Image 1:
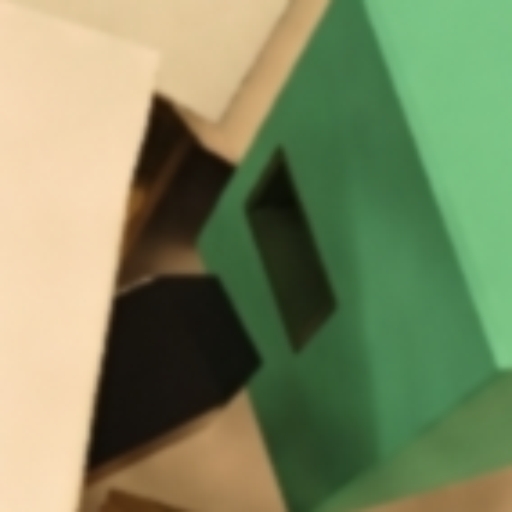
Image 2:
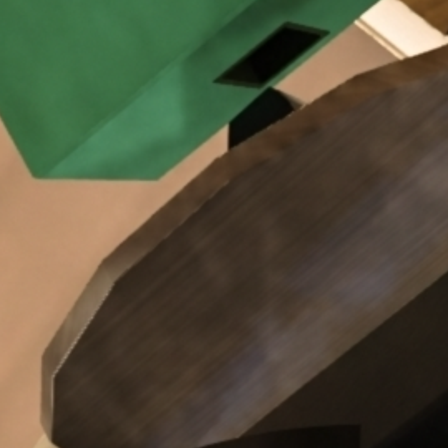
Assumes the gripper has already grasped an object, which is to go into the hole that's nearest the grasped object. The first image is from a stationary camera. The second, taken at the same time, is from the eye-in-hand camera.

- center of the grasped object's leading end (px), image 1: [233, 328]
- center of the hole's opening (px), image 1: [287, 253]
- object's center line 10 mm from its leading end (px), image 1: [106, 390]
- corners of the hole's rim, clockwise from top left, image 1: [281, 159], [330, 298], [293, 341], [248, 212]
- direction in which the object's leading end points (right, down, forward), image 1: [0.89, -0.44, 0.14]
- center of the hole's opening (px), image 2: [272, 56]
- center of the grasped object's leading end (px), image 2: [263, 110]
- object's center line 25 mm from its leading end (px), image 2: [364, 272]
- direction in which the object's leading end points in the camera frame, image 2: [-0.51, -0.73, 0.45]
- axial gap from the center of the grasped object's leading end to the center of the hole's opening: 6.6 mm
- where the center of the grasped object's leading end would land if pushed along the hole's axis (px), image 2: [236, 66]
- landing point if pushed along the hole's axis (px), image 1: [319, 305]

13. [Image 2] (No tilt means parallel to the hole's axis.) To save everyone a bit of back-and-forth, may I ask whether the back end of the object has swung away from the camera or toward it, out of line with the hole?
Toward

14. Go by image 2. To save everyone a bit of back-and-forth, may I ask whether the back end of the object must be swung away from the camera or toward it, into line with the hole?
Away

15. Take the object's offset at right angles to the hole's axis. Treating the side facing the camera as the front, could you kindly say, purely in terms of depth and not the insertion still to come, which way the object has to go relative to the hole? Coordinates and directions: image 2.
Toward the back

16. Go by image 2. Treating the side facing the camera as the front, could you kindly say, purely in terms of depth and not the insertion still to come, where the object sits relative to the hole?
In front of it

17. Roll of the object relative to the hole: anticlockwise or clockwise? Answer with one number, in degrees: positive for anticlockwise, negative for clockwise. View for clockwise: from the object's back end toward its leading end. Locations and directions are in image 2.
-2.2

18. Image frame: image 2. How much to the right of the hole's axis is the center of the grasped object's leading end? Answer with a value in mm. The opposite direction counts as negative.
-4.5

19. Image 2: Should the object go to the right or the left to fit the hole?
It should go to the right.

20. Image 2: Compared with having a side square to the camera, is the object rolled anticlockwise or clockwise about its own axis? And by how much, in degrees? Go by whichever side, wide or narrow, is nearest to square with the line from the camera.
anticlockwise, 20.1°

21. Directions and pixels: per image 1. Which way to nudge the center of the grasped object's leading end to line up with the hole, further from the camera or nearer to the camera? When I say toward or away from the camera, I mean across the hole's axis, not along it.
further
